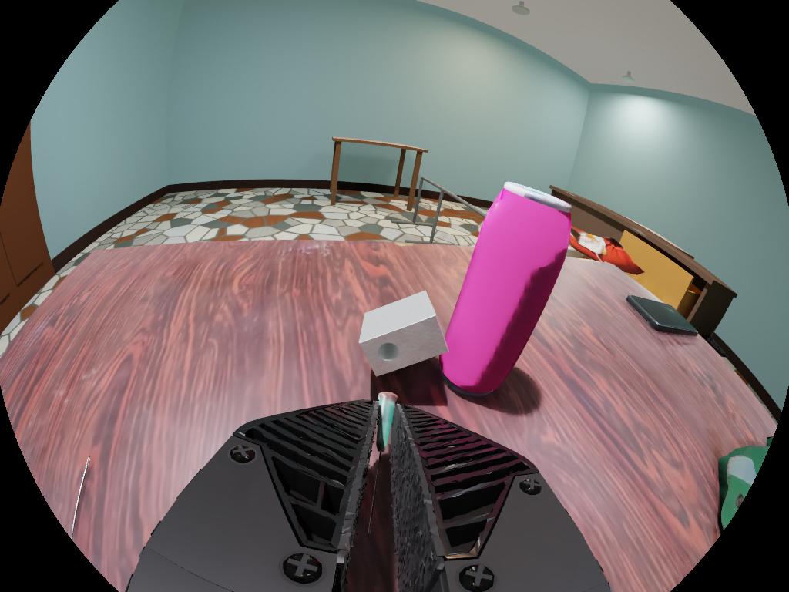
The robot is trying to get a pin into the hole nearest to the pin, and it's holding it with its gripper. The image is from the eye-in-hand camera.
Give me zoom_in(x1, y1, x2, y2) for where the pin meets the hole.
zoom_in(310, 330, 470, 490)
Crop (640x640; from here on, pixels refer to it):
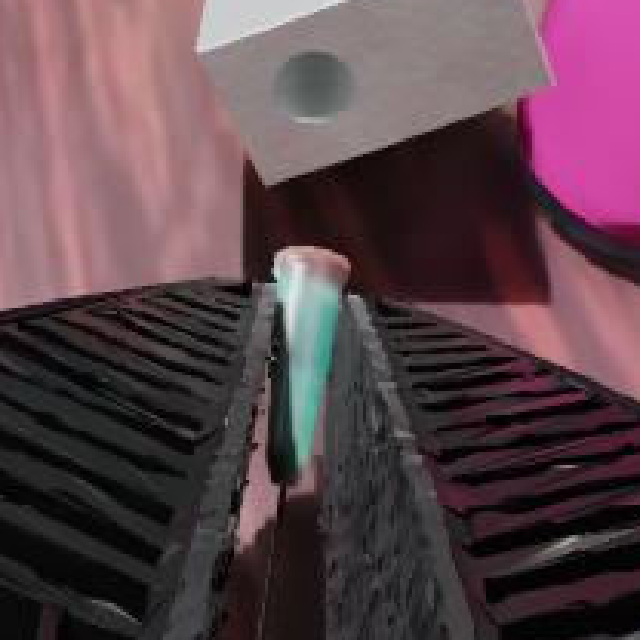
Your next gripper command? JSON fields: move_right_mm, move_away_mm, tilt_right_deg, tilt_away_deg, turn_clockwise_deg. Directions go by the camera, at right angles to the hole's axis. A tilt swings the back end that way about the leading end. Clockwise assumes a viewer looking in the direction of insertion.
{"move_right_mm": 0.4, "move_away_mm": -5.4, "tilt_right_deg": 7, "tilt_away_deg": -25, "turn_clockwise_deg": 0}
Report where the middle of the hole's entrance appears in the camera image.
(314, 88)
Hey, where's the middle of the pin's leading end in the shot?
(311, 264)
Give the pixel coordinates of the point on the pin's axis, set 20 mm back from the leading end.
(285, 472)
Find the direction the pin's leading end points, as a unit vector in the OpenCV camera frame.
[0.10, -0.68, 0.73]
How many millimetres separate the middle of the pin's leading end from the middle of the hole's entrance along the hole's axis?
23 mm
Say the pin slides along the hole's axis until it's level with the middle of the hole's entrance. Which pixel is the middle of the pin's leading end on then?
(311, 131)
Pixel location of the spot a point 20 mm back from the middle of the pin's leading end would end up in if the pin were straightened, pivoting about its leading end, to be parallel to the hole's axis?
(313, 422)
